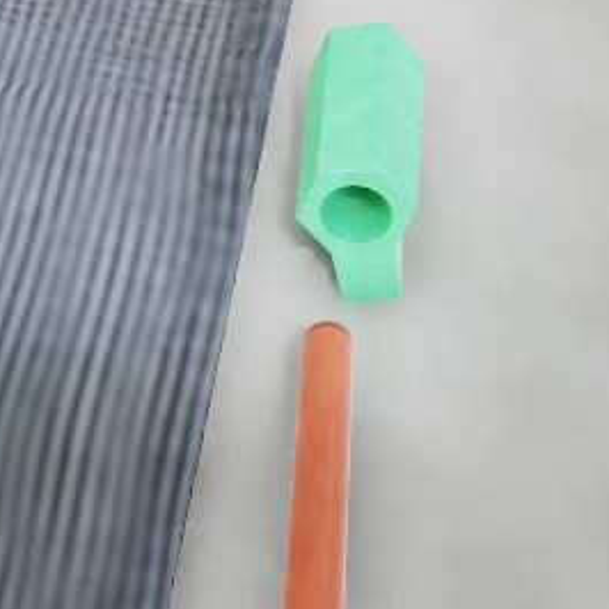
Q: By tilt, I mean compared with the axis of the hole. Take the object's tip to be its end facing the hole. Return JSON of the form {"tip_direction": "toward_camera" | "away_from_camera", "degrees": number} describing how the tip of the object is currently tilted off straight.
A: {"tip_direction": "away_from_camera", "degrees": 14}

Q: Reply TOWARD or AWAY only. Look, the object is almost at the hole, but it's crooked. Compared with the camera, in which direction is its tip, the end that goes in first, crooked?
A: AWAY

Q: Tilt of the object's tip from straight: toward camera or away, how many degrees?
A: Away, 14°

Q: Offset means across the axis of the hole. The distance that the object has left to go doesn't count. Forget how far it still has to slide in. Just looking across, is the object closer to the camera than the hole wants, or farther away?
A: farther away

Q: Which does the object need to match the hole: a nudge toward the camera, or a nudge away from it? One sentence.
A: It needs a nudge toward the camera.

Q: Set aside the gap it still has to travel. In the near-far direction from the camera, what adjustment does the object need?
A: Move it nearer the camera.

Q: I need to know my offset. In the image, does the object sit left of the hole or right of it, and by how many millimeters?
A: Left of it, 3 mm

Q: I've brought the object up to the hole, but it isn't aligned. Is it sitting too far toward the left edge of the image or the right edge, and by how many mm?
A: The left edge, 3 mm

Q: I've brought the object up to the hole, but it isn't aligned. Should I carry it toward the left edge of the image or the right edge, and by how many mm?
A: The right edge, 3 mm
